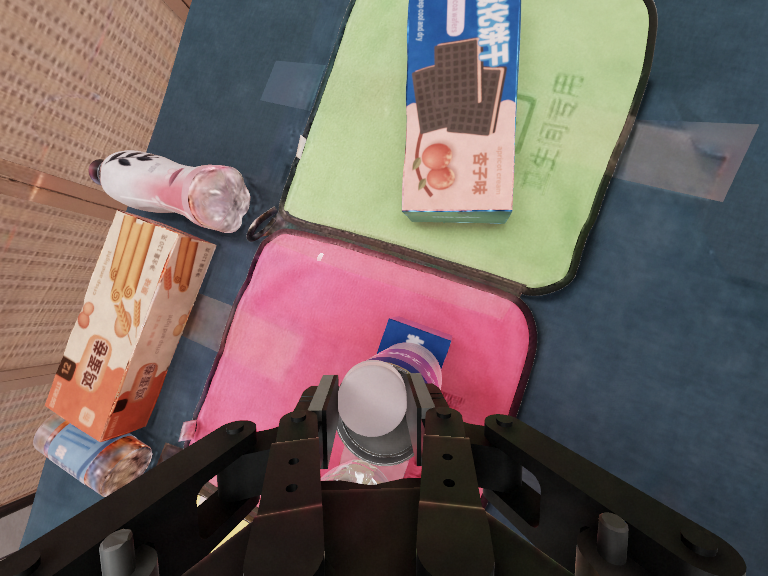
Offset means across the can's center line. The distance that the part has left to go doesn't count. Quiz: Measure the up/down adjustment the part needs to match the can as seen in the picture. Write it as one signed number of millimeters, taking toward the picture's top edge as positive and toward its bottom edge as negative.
-11.3 mm

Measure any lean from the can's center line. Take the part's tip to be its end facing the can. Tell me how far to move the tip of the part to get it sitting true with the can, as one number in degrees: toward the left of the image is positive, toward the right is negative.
-13.0°

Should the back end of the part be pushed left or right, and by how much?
Left, 13.0°

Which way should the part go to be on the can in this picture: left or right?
right
